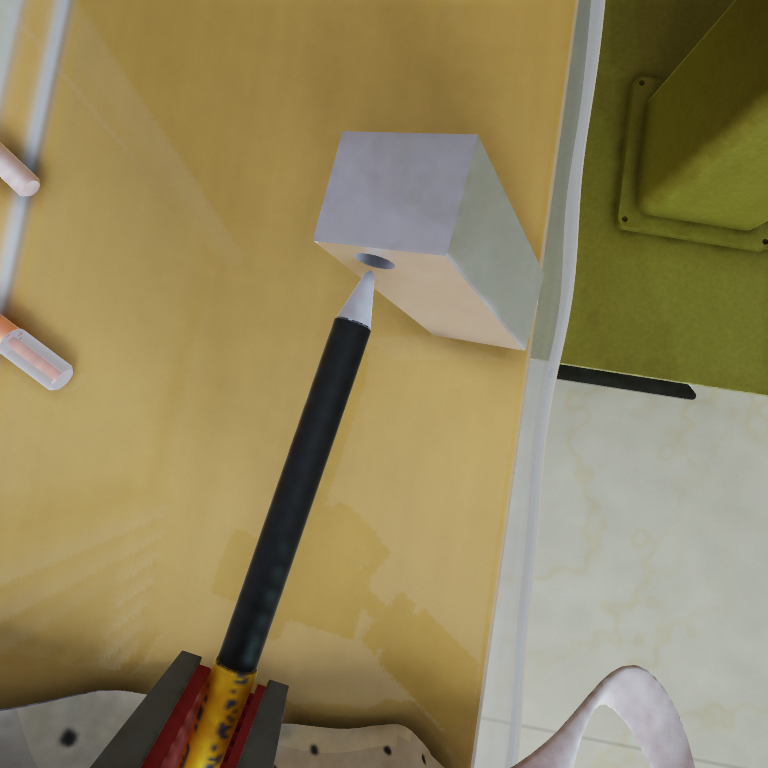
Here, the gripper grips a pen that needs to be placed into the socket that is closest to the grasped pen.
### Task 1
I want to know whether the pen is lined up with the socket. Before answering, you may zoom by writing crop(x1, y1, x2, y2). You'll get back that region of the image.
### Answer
crop(280, 200, 470, 390)
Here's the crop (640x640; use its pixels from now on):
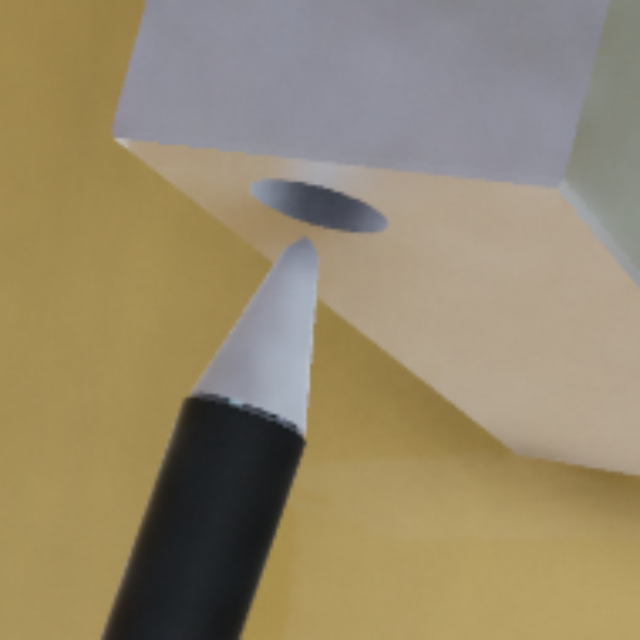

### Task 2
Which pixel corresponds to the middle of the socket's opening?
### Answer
[319, 206]

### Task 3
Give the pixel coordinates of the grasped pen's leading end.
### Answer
[307, 238]

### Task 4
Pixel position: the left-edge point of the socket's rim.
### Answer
[249, 187]

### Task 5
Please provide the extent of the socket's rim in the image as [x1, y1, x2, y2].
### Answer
[249, 179, 388, 232]

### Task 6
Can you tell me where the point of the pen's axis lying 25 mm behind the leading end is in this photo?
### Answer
[192, 573]

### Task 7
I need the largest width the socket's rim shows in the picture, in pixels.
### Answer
143 px

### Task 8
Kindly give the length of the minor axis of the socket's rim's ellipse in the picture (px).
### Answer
39 px

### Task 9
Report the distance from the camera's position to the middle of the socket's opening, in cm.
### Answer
14.7 cm

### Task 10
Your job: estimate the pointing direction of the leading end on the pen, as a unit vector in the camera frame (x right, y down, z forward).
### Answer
[0.31, -0.95, 0.08]

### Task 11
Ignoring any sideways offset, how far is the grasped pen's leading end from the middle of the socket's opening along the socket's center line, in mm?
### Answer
1.5 mm

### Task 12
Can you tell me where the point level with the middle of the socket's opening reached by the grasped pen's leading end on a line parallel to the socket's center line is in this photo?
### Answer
[312, 217]

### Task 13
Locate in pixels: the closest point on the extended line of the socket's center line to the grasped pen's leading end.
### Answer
[313, 227]

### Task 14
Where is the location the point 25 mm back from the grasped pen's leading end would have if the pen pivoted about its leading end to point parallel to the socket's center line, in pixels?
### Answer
[216, 580]

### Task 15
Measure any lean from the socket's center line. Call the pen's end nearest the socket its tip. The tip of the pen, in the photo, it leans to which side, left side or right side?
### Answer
right

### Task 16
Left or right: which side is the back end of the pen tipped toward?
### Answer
Left

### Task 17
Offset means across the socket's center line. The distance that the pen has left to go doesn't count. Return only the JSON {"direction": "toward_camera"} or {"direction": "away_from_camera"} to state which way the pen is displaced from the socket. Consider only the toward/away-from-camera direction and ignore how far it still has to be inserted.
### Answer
{"direction": "away_from_camera"}
